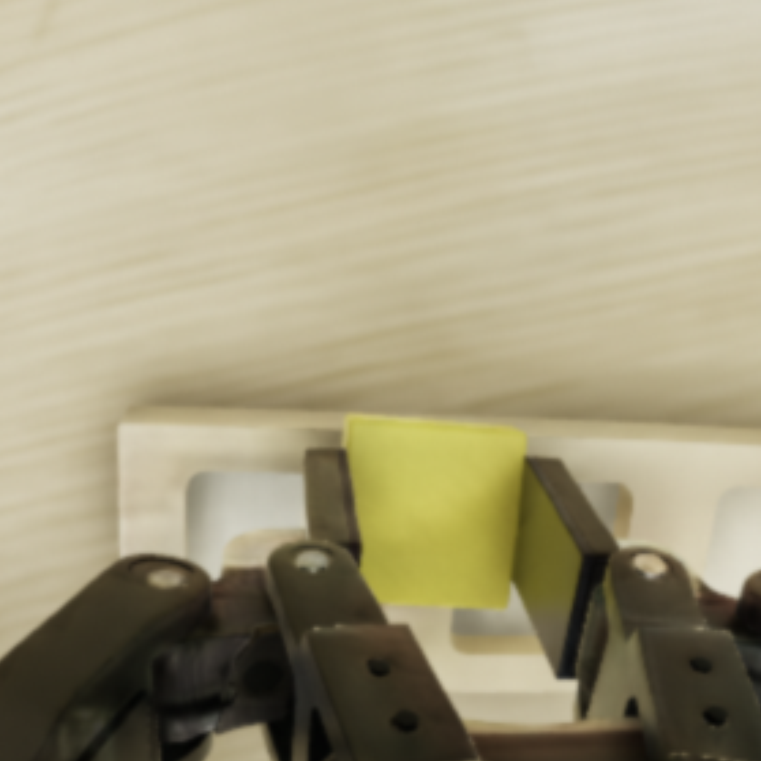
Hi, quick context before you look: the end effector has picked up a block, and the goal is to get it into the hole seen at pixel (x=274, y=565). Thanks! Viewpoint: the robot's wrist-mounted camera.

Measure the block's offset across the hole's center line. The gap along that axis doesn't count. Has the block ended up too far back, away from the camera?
No
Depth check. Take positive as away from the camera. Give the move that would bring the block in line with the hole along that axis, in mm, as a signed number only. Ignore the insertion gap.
+8.7
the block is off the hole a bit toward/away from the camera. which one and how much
toward, 8.7 mm
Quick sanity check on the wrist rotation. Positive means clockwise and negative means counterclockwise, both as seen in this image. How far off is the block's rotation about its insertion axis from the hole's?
2°
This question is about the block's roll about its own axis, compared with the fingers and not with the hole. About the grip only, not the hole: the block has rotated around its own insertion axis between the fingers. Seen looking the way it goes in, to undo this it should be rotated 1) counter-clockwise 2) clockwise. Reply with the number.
1
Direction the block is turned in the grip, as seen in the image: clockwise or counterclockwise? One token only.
clockwise
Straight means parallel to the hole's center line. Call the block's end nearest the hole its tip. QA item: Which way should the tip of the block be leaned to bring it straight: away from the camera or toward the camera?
The tip should be leaned 9° toward the camera.
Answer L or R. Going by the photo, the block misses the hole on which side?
R
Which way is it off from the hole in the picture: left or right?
Right
